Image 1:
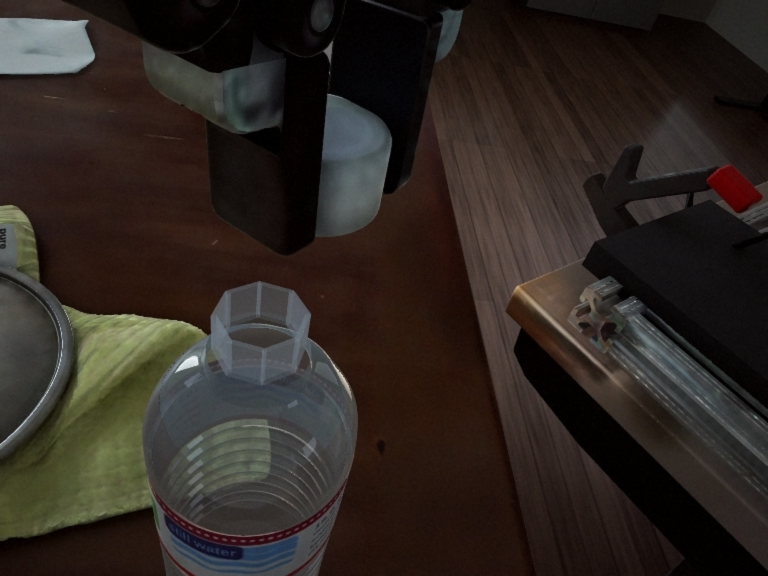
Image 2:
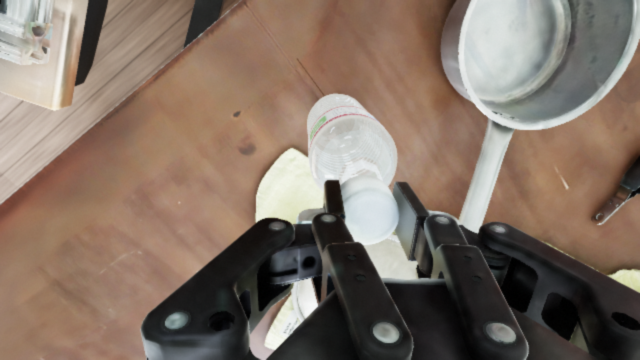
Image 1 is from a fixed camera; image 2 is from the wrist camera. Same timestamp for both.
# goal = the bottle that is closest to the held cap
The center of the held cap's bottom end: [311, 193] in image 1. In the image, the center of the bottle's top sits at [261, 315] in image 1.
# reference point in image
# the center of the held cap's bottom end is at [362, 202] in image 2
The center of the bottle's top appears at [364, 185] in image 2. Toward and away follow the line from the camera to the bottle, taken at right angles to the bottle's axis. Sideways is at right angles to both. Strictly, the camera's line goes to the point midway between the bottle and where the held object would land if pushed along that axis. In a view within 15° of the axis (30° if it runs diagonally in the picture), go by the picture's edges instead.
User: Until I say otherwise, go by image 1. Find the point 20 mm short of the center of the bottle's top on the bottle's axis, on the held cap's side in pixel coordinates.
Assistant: [265, 255]
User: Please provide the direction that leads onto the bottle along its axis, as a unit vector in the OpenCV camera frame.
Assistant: [-0.19, 0.72, 0.67]
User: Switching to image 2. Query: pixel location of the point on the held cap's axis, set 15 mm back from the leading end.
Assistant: [367, 216]
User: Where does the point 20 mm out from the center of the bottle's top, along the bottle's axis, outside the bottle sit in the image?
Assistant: [370, 198]
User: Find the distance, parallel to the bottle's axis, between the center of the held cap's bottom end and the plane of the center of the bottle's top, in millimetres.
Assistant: 36.5 mm
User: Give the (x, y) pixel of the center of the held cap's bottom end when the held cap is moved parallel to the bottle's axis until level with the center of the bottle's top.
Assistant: [352, 177]
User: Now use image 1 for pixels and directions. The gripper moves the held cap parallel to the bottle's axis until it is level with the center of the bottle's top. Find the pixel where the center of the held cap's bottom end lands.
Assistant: [296, 310]
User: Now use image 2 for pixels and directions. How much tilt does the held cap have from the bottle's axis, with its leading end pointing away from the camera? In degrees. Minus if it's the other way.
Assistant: 0.0
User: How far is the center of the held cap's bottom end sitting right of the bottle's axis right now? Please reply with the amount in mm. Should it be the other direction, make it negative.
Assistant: -4.5
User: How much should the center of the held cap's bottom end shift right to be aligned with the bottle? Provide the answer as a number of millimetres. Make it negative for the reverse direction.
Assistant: +4.5
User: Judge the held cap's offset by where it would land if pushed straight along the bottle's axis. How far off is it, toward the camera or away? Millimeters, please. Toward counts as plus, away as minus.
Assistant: +7.7 mm
